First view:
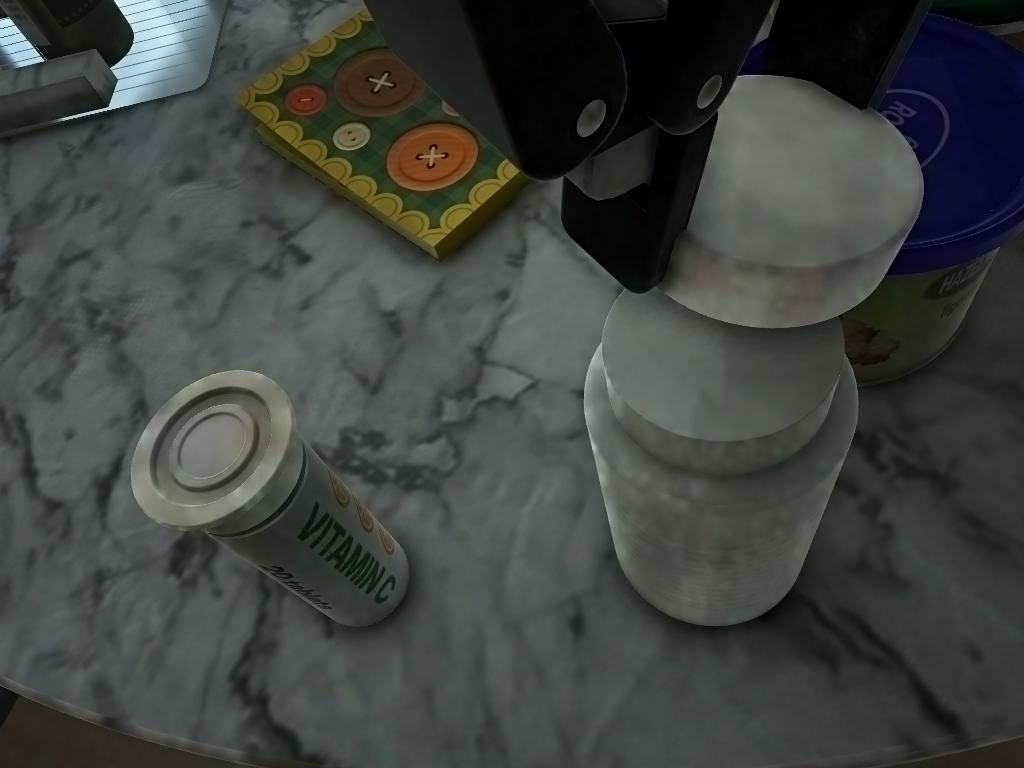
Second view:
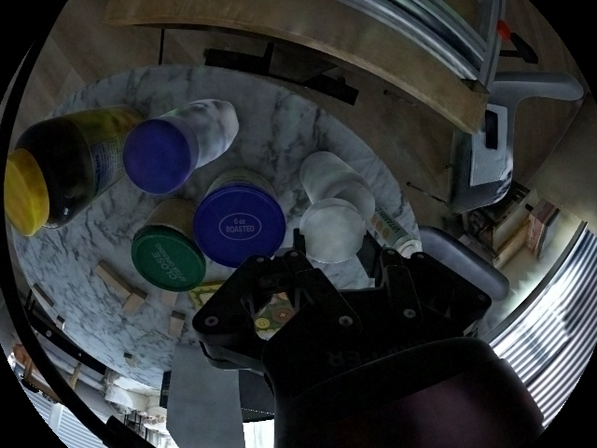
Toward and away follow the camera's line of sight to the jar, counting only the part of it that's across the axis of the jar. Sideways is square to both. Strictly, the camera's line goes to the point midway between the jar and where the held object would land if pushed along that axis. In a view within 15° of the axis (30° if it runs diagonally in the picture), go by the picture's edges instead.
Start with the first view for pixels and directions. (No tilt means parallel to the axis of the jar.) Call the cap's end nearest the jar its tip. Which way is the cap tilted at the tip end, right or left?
Left
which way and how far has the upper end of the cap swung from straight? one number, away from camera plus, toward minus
+2.3°
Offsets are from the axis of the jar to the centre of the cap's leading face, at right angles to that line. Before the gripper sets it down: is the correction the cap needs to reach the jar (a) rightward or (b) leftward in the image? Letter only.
b
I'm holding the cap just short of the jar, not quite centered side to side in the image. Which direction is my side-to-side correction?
Leftward.
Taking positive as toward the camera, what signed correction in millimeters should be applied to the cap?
+20.1 mm
